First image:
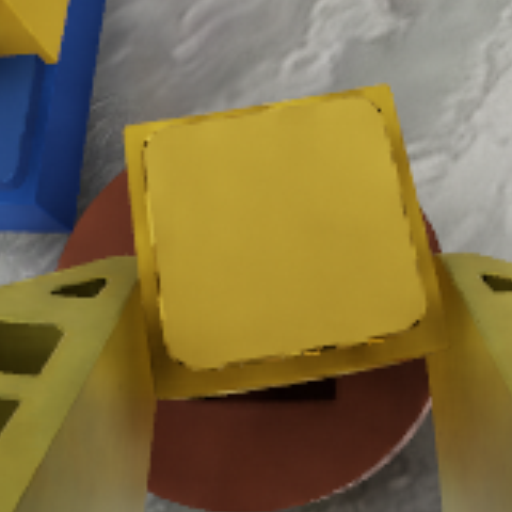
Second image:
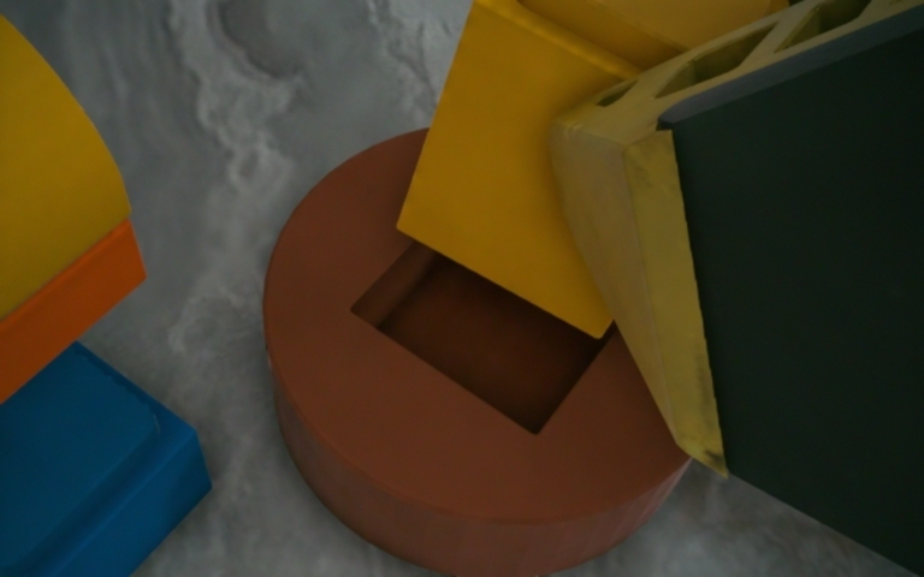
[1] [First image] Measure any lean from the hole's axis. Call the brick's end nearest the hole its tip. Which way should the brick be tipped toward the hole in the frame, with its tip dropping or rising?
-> dropping

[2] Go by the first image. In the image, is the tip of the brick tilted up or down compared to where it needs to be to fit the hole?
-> up

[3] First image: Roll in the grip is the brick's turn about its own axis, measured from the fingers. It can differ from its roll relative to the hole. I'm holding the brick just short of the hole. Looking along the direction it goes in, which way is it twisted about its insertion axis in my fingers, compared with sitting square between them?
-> Counterclockwise

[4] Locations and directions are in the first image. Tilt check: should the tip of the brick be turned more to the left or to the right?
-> right

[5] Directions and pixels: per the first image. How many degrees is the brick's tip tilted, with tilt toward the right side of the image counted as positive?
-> -10°

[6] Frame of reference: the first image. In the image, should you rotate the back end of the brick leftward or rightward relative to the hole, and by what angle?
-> Leftward, 10°

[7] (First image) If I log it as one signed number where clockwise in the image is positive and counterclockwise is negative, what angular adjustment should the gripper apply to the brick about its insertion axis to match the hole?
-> 10°

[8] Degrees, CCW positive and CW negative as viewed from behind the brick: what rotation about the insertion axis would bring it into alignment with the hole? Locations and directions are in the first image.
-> -10°

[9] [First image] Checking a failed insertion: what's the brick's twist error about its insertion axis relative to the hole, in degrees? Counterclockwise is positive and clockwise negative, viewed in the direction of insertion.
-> 10°

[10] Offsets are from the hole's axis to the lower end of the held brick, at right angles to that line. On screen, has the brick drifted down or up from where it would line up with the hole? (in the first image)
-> Up

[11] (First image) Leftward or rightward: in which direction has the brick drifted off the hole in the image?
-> Rightward
